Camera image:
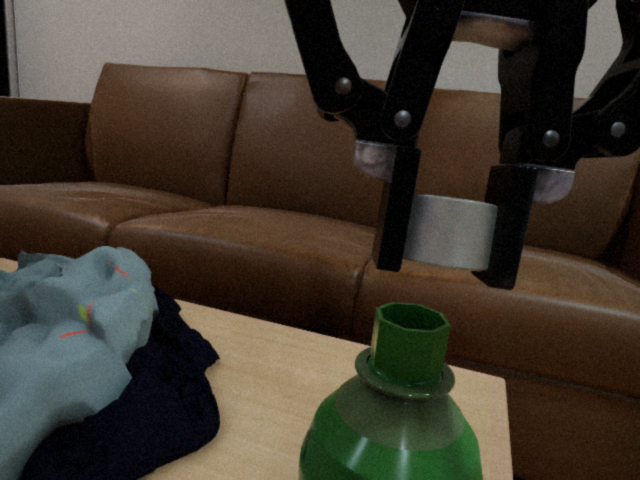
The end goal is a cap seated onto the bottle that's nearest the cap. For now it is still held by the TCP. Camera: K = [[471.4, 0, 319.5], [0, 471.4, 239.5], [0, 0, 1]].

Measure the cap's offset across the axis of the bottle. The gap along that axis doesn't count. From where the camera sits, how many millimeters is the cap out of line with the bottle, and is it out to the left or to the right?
5.8 mm, to the right
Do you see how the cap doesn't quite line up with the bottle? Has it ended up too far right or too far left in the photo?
It's ended up too far right.
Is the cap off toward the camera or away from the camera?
away from the camera
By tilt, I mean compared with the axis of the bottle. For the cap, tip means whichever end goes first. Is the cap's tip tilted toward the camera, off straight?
Yes.
